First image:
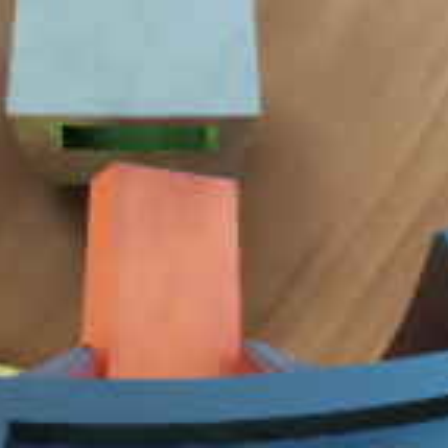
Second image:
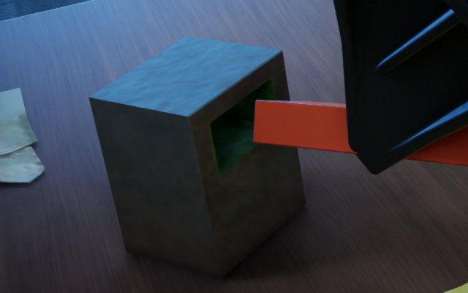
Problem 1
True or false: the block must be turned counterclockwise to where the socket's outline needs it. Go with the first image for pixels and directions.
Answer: True

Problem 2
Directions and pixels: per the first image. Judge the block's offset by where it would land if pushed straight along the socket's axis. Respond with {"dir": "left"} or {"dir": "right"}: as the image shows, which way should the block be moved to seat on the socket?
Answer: {"dir": "left"}

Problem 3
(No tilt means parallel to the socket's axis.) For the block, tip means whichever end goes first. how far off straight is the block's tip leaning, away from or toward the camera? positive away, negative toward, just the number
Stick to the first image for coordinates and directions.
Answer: +5°

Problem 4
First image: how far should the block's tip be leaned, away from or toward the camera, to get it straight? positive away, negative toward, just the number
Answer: -5°

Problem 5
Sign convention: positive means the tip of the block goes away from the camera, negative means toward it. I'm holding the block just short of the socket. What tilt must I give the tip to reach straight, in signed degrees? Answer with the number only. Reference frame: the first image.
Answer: -5

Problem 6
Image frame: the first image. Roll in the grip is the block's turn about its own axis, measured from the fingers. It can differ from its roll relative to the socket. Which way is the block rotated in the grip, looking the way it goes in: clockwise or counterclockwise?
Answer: clockwise

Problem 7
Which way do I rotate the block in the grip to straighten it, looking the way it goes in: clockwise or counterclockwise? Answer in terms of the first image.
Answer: counterclockwise

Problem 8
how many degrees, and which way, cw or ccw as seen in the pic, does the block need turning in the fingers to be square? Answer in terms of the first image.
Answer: 28° ccw
